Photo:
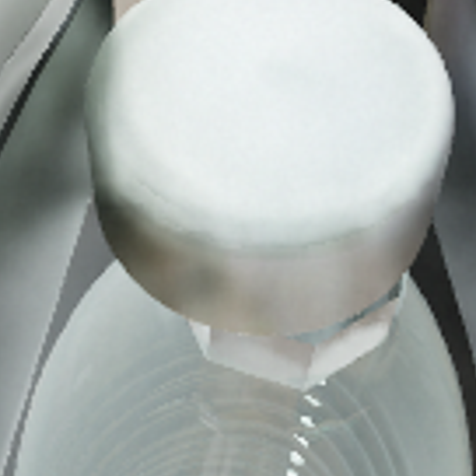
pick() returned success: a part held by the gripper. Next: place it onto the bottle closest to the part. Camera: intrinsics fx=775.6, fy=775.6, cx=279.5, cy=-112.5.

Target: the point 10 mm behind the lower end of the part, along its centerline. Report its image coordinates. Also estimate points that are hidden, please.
[270, 87]
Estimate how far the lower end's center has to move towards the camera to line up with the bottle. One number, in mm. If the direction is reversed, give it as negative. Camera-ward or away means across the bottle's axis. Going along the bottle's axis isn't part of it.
-2.8
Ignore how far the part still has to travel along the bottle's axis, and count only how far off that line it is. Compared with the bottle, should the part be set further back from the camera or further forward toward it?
Further back
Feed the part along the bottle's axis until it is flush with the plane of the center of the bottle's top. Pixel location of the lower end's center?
[254, 235]
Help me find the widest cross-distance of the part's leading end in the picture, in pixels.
339
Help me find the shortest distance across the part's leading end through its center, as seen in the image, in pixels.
293
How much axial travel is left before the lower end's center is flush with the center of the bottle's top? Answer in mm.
10.6 mm
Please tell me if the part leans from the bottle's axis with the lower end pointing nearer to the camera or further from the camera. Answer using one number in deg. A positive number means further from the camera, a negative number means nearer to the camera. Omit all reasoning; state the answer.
+1
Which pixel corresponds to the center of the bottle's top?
[292, 216]
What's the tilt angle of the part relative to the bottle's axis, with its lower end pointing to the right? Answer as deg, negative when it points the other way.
+3
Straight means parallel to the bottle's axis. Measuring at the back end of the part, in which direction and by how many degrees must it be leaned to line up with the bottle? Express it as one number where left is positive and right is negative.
-3°
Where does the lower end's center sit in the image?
[265, 165]
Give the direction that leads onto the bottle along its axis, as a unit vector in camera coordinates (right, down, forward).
[-0.11, 0.83, 0.55]
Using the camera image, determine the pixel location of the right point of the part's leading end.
[433, 192]
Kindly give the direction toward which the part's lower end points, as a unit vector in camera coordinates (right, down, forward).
[-0.05, 0.83, 0.56]
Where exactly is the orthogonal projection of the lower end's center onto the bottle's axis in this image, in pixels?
[306, 146]
